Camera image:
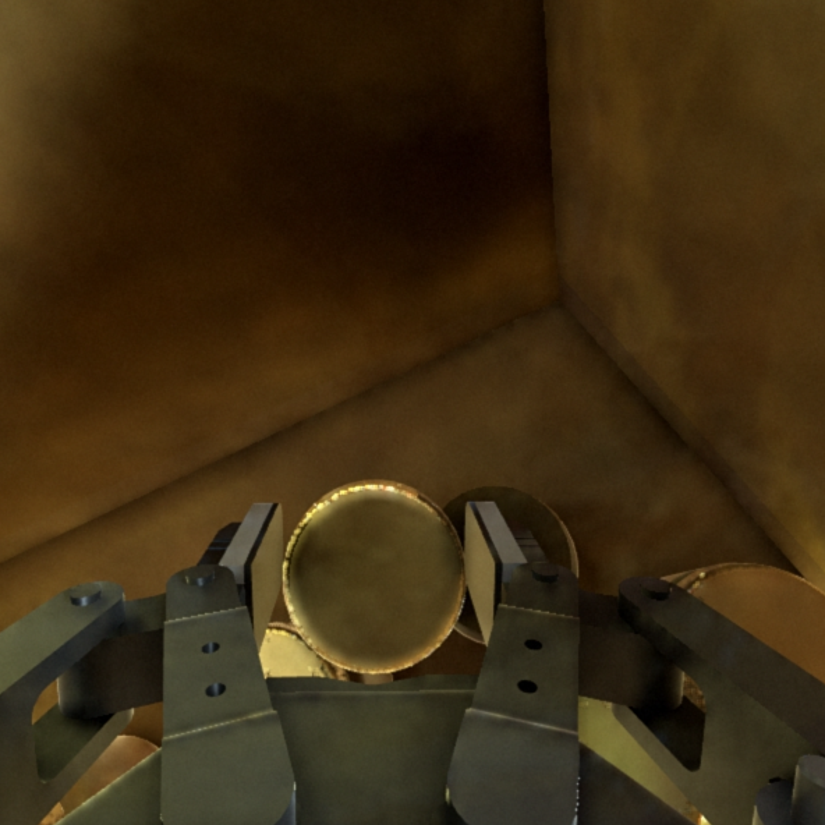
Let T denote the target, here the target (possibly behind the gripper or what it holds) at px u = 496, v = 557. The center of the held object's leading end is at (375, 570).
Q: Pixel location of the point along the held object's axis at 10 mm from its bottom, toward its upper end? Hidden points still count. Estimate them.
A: (374, 576)

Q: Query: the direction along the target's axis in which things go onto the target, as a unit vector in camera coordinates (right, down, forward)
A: [0.20, 0.36, 0.91]

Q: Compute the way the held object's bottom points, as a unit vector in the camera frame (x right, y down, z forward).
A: [-0.01, 0.16, 0.99]

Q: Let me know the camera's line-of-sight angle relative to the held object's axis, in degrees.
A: 9

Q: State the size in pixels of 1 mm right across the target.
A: 3.4

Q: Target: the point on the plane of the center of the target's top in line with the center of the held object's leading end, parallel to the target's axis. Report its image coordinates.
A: (385, 573)

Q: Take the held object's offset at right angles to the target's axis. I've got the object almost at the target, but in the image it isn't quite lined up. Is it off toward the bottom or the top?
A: bottom

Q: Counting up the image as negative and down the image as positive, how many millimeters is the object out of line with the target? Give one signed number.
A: +4.0 mm

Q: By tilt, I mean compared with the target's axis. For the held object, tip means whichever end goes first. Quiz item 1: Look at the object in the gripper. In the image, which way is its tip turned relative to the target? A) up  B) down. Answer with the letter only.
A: A

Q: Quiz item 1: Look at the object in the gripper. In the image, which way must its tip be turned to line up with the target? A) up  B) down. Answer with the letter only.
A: B
